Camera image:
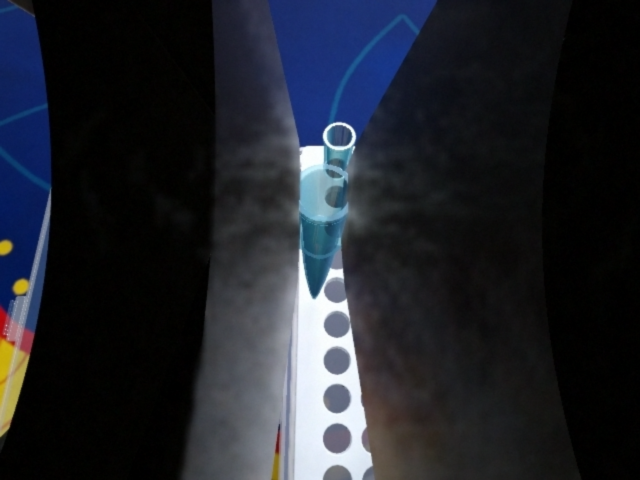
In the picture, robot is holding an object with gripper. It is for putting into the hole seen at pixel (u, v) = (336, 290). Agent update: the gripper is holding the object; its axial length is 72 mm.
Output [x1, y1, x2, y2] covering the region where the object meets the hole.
[250, 220, 380, 350]
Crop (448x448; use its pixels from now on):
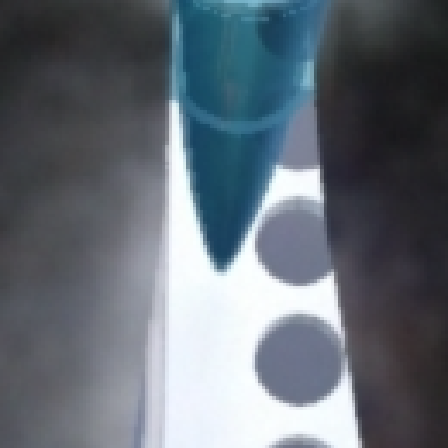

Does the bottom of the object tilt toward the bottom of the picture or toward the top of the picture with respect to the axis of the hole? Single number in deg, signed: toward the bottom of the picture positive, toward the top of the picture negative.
0
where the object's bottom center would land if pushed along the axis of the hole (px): (221, 272)
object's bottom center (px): (221, 265)
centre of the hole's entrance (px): (298, 241)

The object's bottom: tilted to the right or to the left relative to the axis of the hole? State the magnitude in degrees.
left, 1°

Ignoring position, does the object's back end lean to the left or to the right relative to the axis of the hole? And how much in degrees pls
right, 1°

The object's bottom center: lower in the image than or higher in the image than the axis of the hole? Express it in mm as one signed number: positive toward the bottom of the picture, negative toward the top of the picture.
+3

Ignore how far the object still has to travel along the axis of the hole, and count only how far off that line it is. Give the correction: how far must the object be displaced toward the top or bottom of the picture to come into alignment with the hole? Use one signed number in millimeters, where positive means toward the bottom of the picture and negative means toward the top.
-3 mm
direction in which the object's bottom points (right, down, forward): [-0.03, 0.34, 0.94]
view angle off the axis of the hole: 14°
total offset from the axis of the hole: 7 mm
